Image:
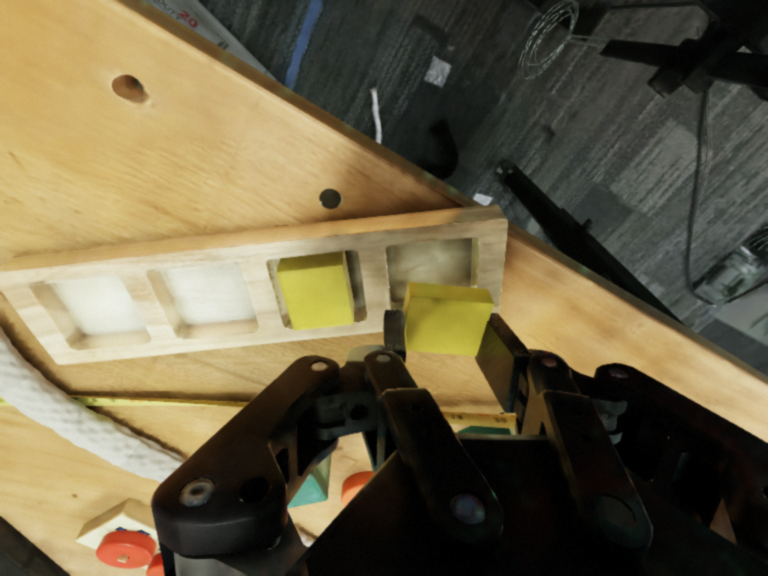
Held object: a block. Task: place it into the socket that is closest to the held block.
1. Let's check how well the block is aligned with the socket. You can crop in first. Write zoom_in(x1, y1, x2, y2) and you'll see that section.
zoom_in(340, 170, 540, 370)
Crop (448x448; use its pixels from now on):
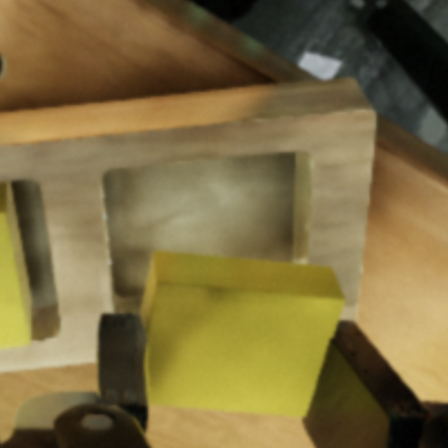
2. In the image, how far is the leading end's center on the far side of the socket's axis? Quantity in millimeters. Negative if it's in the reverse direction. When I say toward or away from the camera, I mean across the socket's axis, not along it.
2.4
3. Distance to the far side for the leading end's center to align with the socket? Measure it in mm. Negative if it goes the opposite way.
-2.4
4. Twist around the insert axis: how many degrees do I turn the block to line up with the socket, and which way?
11.9°, counterclockwise
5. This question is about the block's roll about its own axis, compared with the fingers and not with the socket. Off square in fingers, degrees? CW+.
+3.8°
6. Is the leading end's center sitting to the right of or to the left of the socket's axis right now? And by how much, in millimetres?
Right, 0.1 mm
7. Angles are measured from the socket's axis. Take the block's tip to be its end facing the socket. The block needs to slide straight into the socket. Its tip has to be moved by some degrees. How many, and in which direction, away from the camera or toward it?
2.4 degrees, toward the camera.
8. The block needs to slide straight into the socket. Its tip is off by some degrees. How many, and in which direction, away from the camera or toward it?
2.4 degrees, away from the camera.
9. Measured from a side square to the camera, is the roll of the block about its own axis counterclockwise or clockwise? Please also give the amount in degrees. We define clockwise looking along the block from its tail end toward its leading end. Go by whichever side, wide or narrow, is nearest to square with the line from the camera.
Clockwise, 21.5°
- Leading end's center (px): (227, 318)
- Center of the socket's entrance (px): (207, 245)
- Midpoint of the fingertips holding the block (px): (222, 357)
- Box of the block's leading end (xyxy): [129, 248, 332, 381]
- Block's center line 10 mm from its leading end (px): (235, 352)
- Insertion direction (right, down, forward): [-0.05, -0.56, 0.83]
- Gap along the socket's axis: 20.6 mm
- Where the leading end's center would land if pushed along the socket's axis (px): (210, 255)
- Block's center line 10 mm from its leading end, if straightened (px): (236, 353)
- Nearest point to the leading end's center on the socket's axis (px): (224, 308)
